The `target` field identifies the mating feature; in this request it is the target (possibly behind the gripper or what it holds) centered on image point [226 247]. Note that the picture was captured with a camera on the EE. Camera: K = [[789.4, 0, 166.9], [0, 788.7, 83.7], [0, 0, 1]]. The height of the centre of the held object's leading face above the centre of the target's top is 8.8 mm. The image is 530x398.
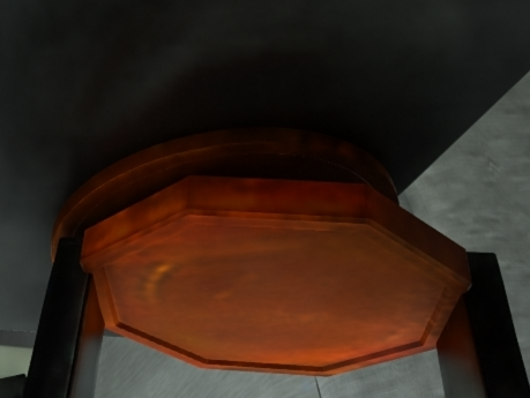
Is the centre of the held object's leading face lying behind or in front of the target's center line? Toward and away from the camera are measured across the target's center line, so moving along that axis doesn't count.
In front

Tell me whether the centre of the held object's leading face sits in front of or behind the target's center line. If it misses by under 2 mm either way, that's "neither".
In front

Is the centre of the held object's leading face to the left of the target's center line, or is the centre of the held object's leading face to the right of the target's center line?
Right

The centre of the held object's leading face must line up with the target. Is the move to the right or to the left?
Left

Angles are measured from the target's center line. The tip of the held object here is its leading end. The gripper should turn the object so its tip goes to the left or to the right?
So the tip goes to the left.
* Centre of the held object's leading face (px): (268,271)
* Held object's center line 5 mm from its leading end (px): (269,297)
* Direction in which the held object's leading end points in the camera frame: [0.08, -0.77, 0.63]
